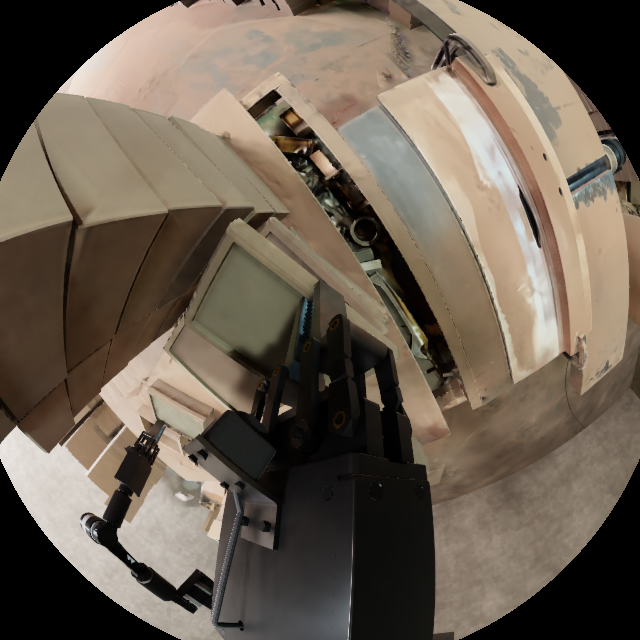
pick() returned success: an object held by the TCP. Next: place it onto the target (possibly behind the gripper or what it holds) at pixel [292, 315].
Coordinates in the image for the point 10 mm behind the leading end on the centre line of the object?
(279, 338)
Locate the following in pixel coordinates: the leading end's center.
(282, 331)
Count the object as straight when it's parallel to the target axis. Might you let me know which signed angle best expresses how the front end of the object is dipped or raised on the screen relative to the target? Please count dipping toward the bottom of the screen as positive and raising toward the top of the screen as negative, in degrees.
-12°
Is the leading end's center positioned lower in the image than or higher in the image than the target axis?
higher
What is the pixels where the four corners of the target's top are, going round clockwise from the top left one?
(269, 219), (387, 332), (312, 389), (210, 300)
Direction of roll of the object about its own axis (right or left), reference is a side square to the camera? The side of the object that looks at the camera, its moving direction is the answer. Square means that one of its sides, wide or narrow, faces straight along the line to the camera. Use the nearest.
right
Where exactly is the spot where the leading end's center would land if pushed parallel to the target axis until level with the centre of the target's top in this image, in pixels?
(295, 311)
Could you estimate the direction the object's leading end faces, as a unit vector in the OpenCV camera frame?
[0.17, -0.60, 0.79]
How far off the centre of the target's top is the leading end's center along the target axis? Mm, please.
46 mm
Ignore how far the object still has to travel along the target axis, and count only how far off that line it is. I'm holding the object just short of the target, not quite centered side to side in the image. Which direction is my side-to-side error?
Rightward.
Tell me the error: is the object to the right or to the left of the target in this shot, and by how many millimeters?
To the right, 4 millimeters
